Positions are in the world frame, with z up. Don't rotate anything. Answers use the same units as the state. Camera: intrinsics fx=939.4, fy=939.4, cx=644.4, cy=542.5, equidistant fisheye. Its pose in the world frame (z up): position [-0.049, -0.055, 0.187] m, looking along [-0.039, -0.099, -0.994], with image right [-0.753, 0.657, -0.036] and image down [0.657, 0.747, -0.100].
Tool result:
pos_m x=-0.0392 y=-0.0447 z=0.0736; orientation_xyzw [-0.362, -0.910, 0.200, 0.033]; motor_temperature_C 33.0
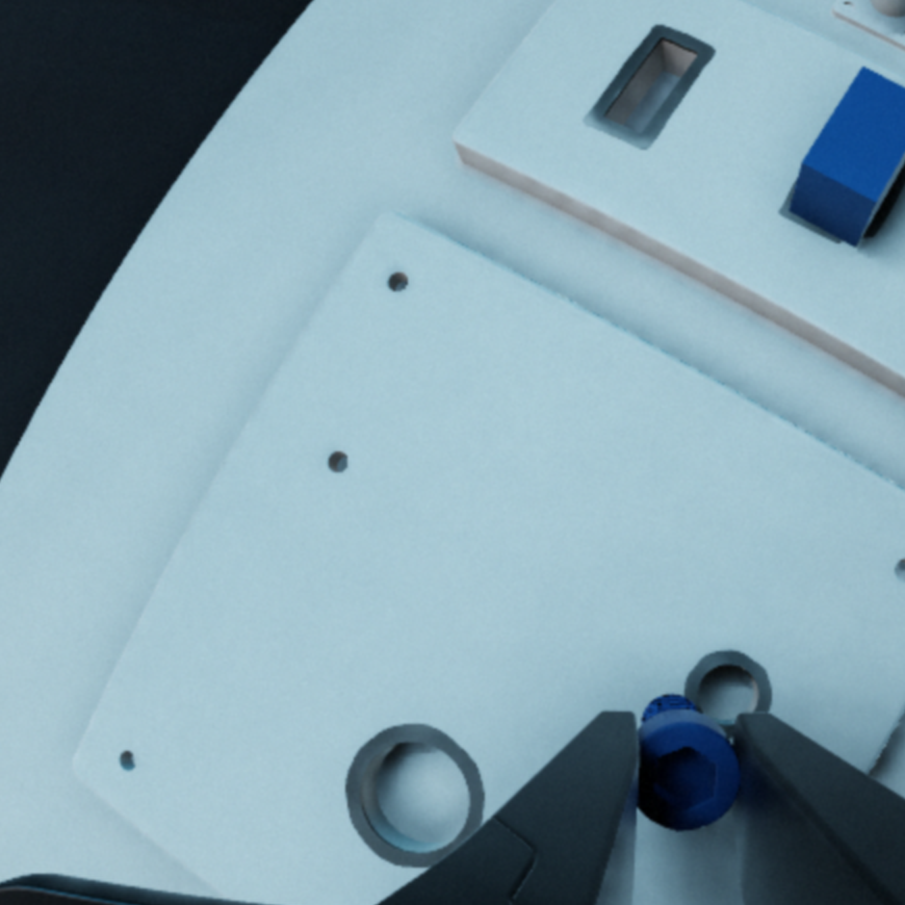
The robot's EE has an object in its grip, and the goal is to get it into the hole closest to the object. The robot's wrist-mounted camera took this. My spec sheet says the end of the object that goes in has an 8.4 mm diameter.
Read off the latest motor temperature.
33.0 C
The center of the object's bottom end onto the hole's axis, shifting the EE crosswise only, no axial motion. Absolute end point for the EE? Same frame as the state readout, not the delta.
x=-0.0478 y=-0.0420 z=0.0736
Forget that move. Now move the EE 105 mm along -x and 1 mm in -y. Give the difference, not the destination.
x=-0.1050 y=-0.0010 z=0.0000
